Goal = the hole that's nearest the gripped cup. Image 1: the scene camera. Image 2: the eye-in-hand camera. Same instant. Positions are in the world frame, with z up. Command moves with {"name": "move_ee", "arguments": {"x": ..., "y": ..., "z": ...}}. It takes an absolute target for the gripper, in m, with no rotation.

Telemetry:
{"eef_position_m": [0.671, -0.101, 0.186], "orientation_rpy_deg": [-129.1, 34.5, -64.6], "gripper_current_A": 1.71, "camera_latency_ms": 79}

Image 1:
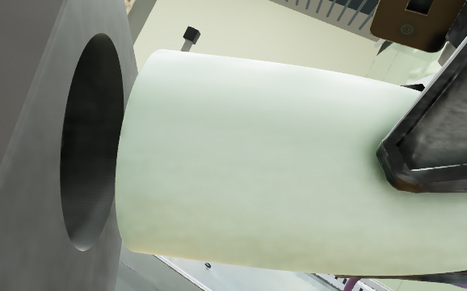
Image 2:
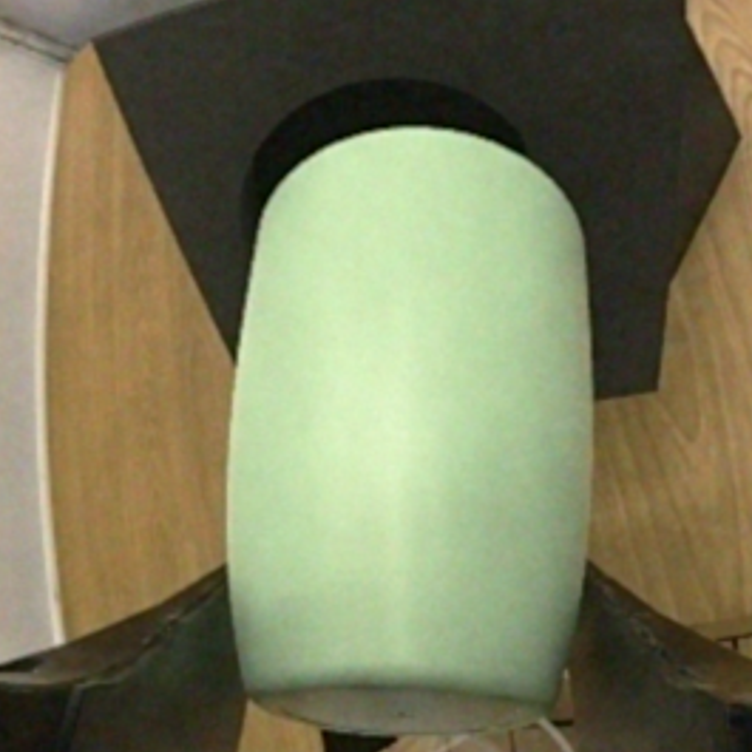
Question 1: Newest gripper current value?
1.71 A
